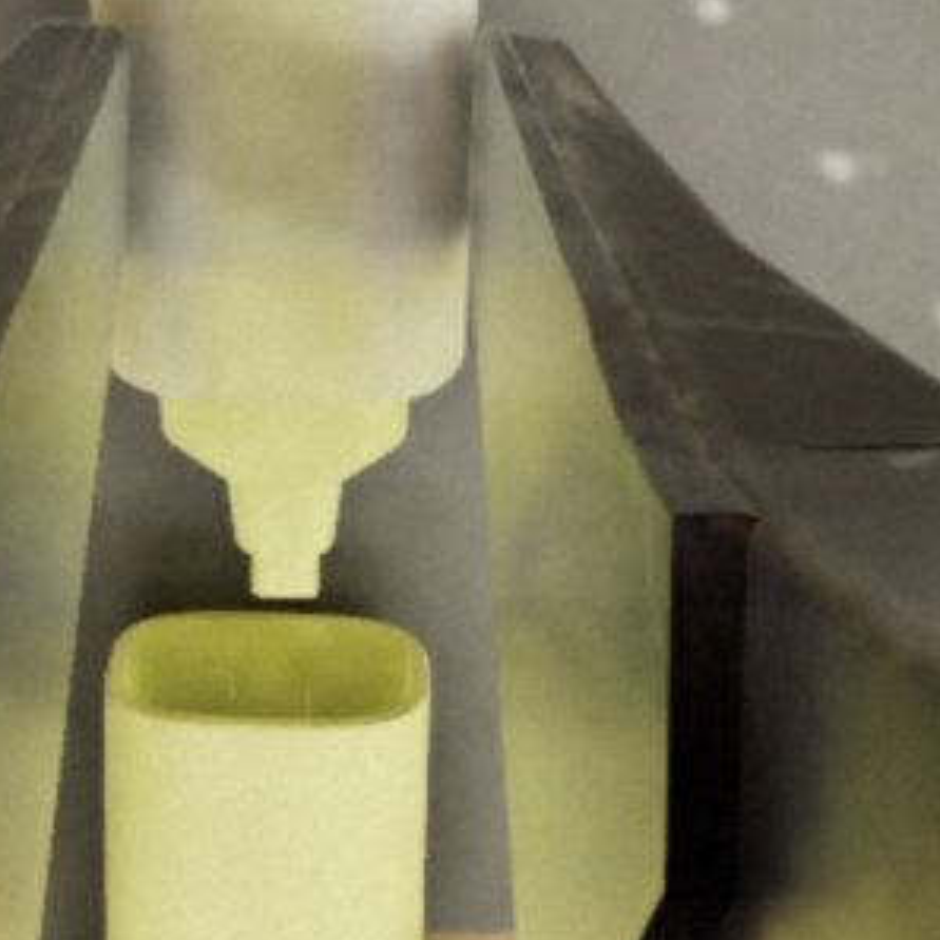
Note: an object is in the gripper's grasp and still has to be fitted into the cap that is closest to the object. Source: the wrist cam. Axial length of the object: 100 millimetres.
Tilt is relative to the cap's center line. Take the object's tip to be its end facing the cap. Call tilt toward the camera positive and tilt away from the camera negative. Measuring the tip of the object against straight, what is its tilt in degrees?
-16°
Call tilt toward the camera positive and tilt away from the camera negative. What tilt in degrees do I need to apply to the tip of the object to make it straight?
+16°
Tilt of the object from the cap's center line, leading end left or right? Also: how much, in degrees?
1° right
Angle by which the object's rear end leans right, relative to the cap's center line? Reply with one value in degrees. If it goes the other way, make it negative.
-1
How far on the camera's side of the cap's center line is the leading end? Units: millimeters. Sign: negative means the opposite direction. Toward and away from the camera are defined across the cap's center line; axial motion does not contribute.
7.6
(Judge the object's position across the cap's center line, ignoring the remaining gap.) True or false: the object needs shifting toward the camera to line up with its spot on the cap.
False
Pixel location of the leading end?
(284, 591)
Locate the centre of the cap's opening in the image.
(268, 667)
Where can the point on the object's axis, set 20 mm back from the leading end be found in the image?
(284, 362)
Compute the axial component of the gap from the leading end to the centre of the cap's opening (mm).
10.1
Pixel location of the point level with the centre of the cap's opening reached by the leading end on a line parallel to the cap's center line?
(283, 725)
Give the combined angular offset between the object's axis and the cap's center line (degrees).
16
